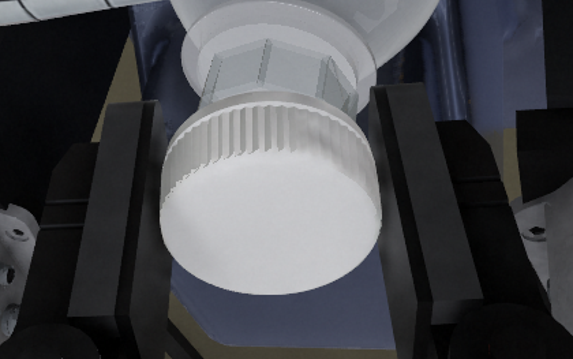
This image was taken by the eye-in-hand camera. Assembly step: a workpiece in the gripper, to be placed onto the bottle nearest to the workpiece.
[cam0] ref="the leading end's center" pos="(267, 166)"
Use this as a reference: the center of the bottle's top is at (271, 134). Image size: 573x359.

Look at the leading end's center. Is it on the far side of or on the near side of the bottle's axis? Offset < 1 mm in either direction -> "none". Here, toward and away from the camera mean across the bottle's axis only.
near side
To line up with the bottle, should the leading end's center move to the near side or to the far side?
far side
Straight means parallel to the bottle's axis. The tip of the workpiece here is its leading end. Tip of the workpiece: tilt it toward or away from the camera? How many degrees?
Toward, 10°
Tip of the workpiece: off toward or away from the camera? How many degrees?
Away, 10°
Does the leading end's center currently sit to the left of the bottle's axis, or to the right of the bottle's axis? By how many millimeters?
0.4 mm right
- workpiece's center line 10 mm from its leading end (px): (269, 221)
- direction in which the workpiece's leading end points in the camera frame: [0.02, -0.68, 0.73]
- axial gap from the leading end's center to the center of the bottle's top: 7.8 mm
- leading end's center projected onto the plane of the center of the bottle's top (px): (276, 123)
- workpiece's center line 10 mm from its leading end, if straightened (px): (256, 227)
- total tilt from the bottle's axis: 13°
